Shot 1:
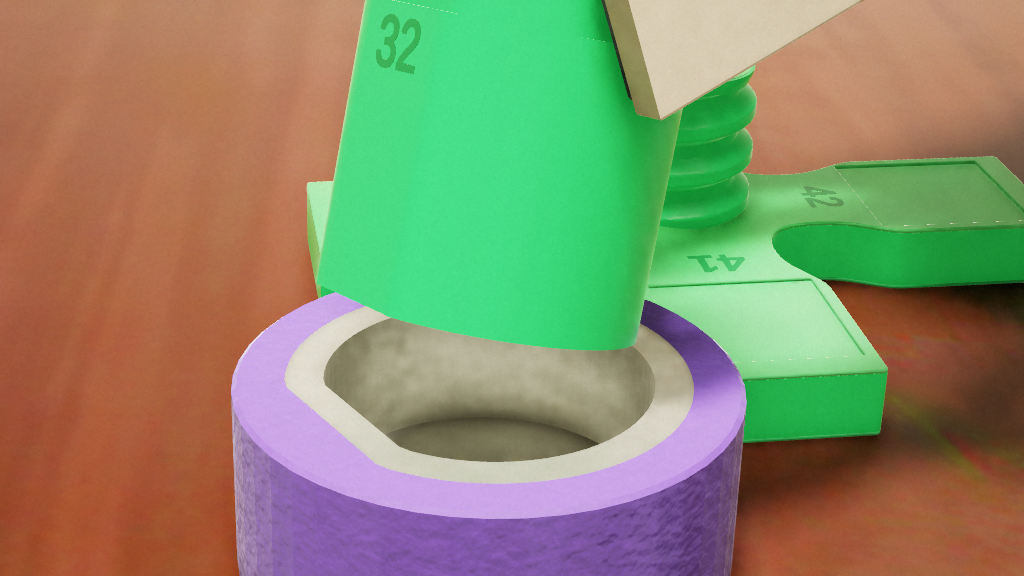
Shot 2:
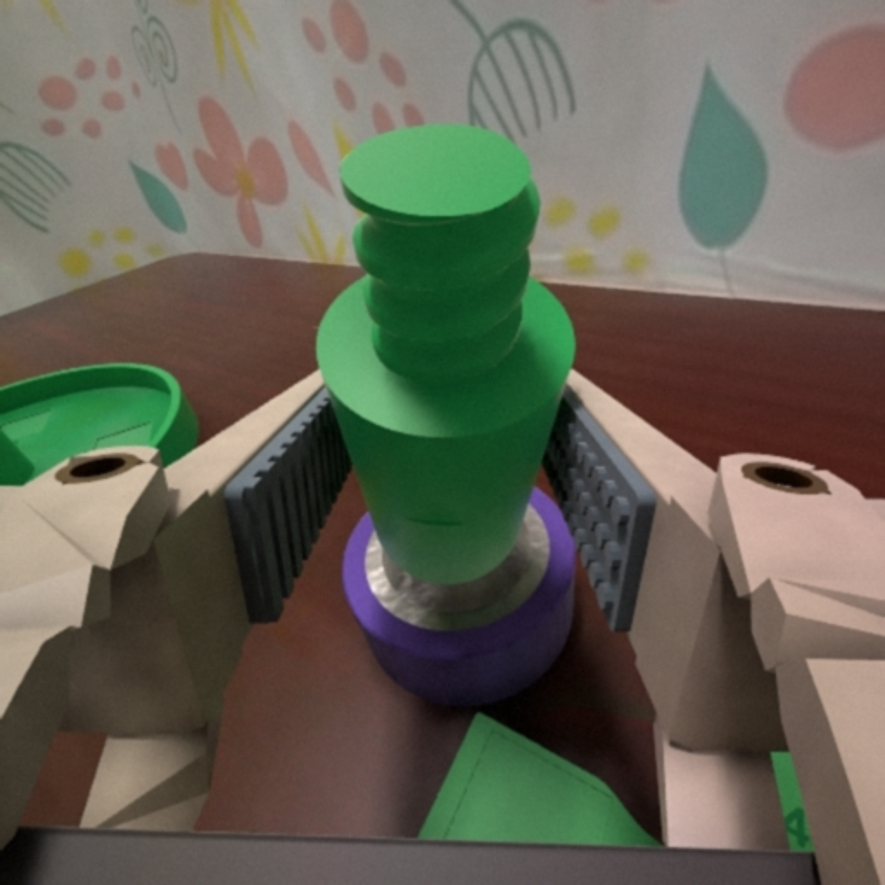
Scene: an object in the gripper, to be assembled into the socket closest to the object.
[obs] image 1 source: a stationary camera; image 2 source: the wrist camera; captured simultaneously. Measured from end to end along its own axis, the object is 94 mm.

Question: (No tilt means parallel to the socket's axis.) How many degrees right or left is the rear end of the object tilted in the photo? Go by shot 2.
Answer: 4.6° right.
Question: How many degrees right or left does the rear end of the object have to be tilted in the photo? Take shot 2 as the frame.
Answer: 4.6° left.
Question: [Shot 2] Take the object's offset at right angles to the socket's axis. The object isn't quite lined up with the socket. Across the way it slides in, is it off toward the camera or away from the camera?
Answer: away
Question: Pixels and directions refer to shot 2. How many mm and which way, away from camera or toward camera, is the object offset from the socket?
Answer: 3.2 mm away from the camera.
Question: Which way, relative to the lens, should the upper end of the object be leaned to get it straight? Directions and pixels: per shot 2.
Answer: Away from the lens
